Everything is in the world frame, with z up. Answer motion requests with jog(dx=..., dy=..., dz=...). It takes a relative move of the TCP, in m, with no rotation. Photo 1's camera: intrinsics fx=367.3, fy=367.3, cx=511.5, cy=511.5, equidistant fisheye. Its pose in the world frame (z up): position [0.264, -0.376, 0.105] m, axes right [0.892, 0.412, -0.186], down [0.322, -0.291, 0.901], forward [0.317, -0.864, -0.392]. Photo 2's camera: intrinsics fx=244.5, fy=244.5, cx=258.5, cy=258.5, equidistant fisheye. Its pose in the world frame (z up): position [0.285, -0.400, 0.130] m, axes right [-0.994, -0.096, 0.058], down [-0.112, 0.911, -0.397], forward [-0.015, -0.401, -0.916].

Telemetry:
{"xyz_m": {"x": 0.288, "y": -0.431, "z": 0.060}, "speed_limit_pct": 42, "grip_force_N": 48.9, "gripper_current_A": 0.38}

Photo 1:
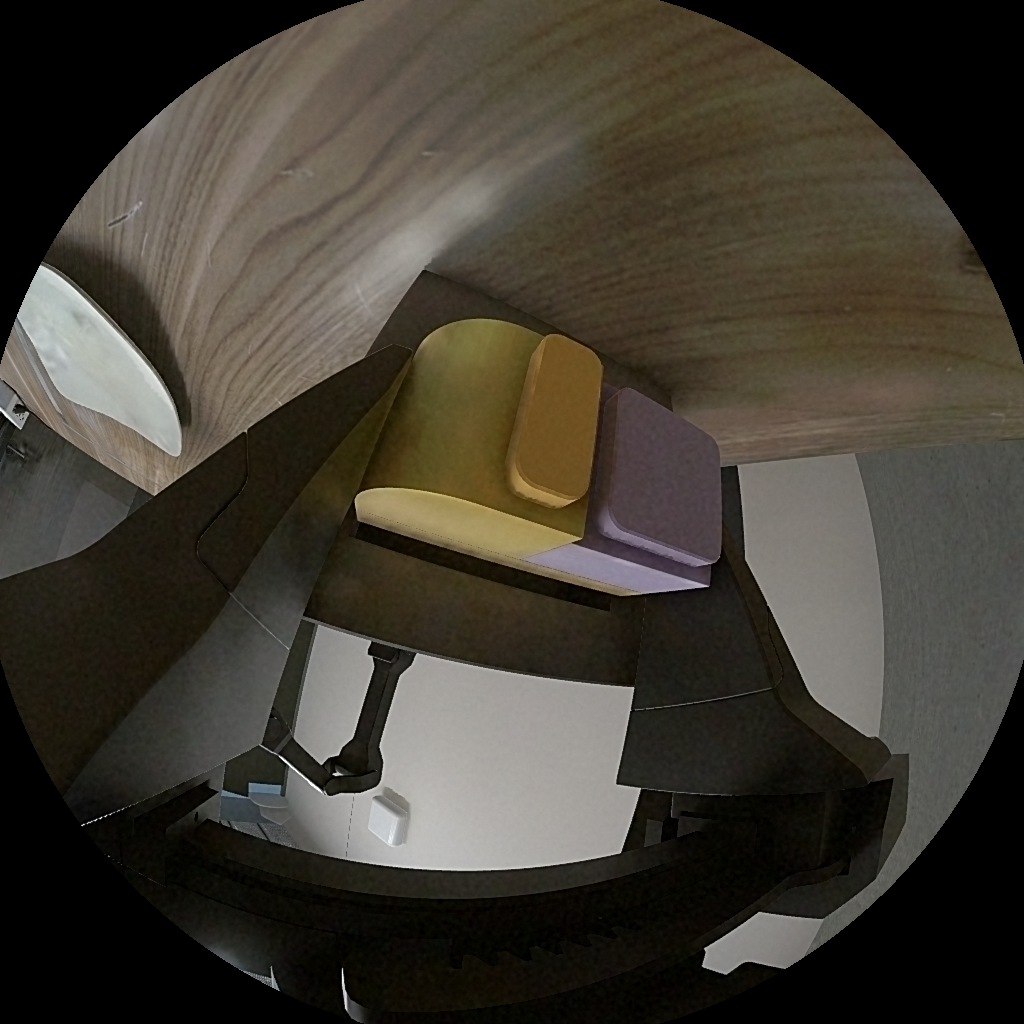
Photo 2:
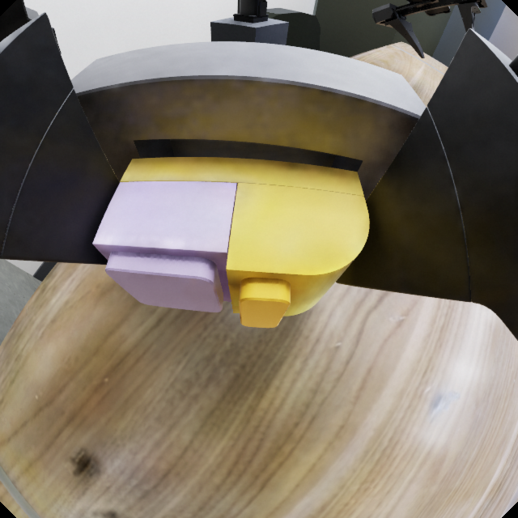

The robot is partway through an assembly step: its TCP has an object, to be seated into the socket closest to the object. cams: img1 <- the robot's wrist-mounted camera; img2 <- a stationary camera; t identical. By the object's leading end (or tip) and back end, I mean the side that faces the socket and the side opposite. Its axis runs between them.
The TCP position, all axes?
{"x": 0.288, "y": -0.431, "z": 0.060}
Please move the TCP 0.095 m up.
jog(dx=0.000, dy=0.000, dz=0.095)
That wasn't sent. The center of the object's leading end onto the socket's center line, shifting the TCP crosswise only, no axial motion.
jog(dx=0.000, dy=0.000, dz=0.003)
